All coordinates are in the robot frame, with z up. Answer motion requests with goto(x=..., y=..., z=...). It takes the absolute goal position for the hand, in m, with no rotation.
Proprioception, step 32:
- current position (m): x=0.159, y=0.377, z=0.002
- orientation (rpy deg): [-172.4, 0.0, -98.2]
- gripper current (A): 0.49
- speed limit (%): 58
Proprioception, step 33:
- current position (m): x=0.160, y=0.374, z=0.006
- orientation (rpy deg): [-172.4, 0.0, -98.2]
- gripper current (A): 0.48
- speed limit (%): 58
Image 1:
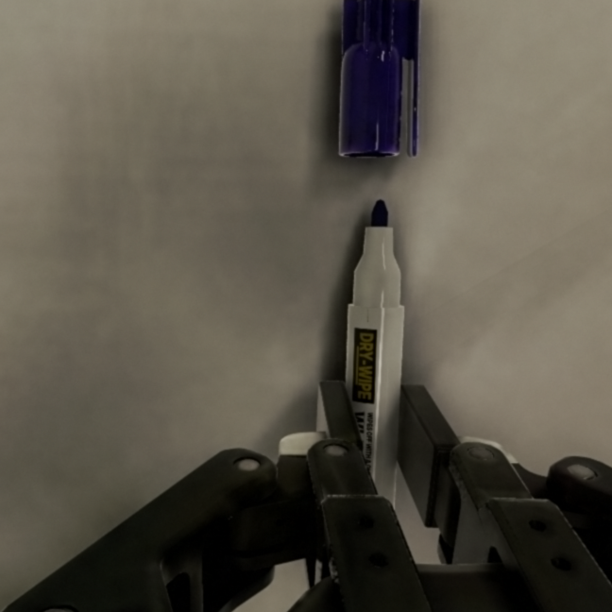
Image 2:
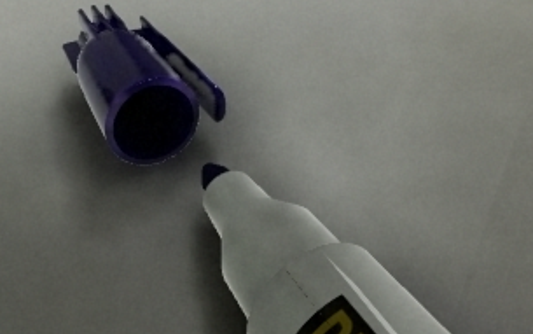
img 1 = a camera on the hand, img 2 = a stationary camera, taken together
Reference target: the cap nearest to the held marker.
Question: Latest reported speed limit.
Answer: 58%
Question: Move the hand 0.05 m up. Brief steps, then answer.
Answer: Now at x=0.160, y=0.374, z=0.006
Move by x=0.000, y=0.000, z=0.050
x: 0.160 + 0.000 = 0.160
y: 0.374 + 0.000 = 0.374
z: 0.006 + 0.050 = 0.056
Answer: goto(x=0.160, y=0.374, z=0.056)
